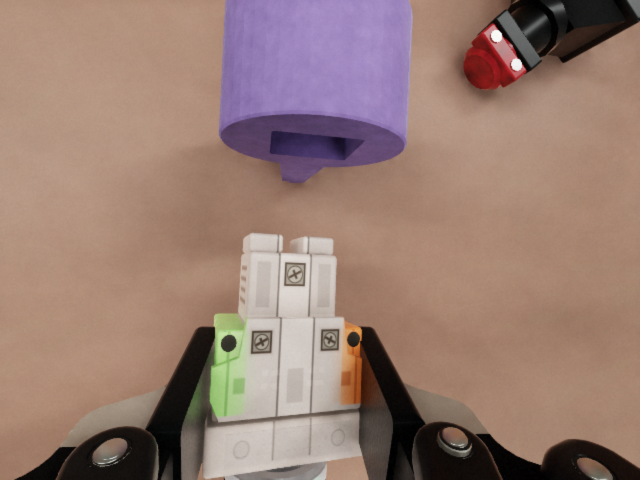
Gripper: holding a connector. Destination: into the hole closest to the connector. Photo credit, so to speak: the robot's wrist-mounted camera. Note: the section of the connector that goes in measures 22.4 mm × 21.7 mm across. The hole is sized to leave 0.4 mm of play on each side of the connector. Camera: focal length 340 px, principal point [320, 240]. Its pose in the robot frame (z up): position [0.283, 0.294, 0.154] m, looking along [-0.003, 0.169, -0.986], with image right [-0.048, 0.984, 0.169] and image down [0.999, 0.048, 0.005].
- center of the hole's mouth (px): [313, 147]
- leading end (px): [287, 237]
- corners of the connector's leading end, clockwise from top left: [243, 236], [249, 232], [334, 238], [316, 241]
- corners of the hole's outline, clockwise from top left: [271, 130], [366, 140], [344, 160], [269, 153]
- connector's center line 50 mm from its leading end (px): [278, 424]
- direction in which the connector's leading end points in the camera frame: [0.04, -1.00, 0.08]
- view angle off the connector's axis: 85°
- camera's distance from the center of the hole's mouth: 9.7 cm
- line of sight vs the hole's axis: 75°
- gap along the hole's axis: 25.1 mm
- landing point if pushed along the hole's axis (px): [291, 147]
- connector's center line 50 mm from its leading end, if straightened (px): [278, 417]
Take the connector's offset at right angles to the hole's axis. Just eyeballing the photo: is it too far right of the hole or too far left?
It's too far left.
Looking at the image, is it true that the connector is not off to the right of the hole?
Yes
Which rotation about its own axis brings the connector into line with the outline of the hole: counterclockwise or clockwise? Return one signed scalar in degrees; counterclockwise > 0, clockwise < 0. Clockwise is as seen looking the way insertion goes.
+9
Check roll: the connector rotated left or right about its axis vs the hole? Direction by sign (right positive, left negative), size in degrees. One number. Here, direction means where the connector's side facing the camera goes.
+9
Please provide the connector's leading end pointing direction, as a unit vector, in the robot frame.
[-1.00, 0.00, -0.08]
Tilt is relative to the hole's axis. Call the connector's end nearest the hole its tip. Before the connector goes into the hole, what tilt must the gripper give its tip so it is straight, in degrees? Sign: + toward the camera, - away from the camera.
+4°
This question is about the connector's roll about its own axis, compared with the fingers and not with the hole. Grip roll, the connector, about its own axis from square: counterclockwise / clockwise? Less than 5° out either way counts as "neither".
clockwise
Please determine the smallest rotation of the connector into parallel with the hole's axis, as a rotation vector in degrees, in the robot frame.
[0, 4, 0]
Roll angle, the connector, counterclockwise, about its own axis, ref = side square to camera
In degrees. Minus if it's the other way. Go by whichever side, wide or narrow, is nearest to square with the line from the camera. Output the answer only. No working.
-13
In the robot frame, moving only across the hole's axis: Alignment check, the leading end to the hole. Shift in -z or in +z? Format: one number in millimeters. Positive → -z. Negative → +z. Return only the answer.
-2.0
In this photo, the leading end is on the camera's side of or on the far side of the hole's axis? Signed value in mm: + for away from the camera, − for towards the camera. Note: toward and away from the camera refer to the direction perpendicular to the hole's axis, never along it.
+1.4
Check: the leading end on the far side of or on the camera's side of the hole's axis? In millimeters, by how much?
far side, 1.4 mm
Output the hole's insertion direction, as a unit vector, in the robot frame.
[-1.00, 0.00, 0.00]
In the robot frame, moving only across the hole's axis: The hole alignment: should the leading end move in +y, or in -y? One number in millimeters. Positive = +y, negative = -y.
+5.8
